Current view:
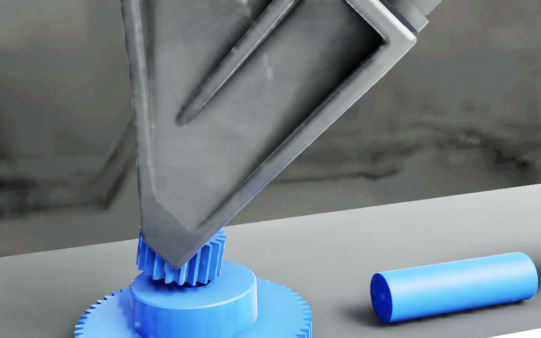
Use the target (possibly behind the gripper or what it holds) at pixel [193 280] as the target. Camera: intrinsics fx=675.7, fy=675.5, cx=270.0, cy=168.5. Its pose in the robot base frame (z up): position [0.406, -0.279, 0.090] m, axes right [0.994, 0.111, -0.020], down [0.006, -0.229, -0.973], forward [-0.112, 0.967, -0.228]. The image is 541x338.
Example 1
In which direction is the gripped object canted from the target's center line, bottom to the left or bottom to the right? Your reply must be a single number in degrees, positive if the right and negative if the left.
-10

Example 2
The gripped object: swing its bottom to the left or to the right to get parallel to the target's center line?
Right

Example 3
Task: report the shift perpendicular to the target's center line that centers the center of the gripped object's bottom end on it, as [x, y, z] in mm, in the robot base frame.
[3.6, 0.6, 0.0]

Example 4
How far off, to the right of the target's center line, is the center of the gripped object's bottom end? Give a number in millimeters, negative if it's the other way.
-3.7

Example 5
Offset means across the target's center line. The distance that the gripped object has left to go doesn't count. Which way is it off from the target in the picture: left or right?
Left

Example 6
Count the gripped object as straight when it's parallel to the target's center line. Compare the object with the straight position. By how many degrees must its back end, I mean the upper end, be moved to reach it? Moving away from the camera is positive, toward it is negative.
+2°

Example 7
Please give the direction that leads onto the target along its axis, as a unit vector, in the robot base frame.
[0.00, 0.00, -1.00]
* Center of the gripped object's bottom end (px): [178, 267]
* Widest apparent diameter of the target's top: 127 px
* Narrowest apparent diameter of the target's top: 48 px
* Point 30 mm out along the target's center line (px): [188, 171]
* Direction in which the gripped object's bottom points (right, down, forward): [-0.16, 0.96, 0.23]
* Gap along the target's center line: 3.9 mm
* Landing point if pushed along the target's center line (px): [179, 281]
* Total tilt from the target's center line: 10°
